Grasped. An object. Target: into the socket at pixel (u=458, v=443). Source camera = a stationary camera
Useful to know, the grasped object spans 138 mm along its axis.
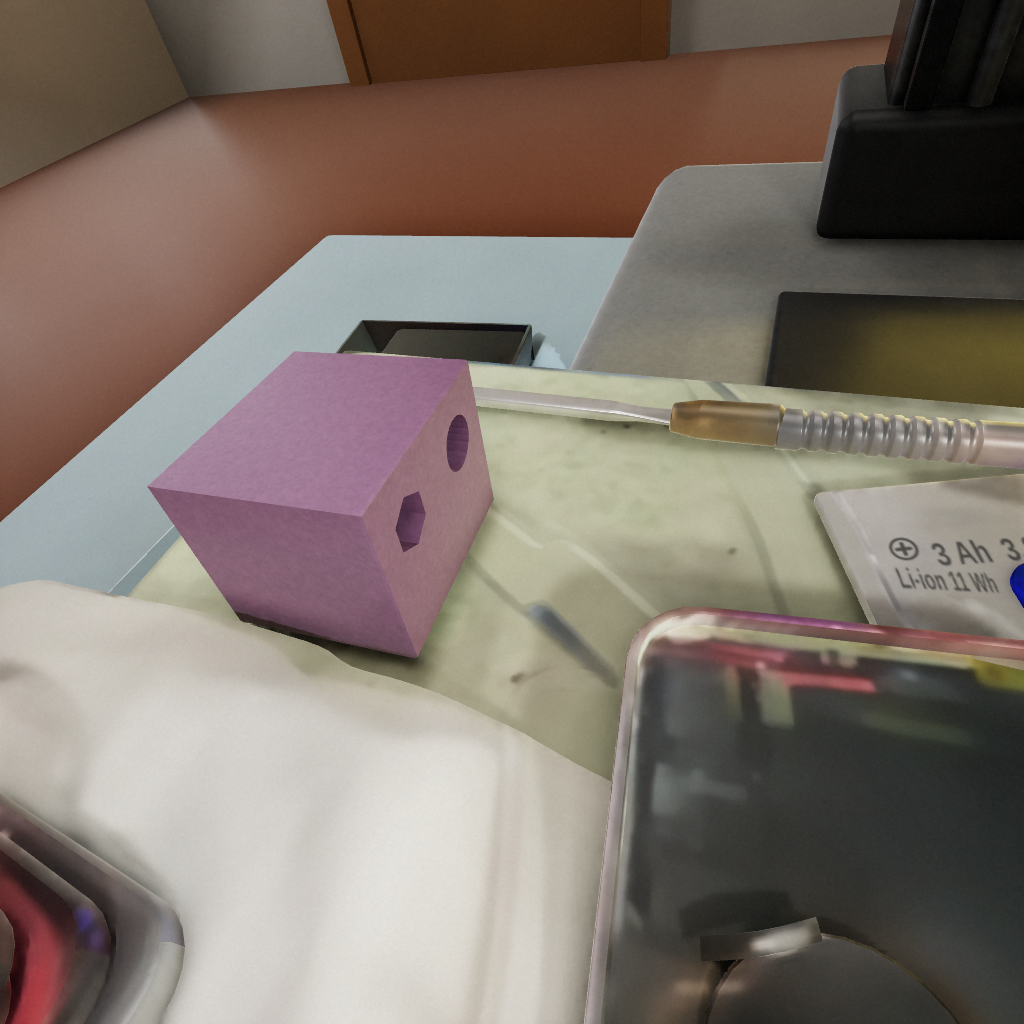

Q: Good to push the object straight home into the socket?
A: No. Shift the object 8.9 mm down in the image and 7.2 mm toward the camera. Then push it straight in.
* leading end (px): (671, 417)
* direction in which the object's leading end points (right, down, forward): [-0.94, -0.12, 0.31]
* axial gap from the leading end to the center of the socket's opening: 42.5 mm
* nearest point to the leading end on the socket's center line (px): (663, 462)
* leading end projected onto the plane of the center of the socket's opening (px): (473, 402)
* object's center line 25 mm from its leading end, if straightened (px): (807, 427)
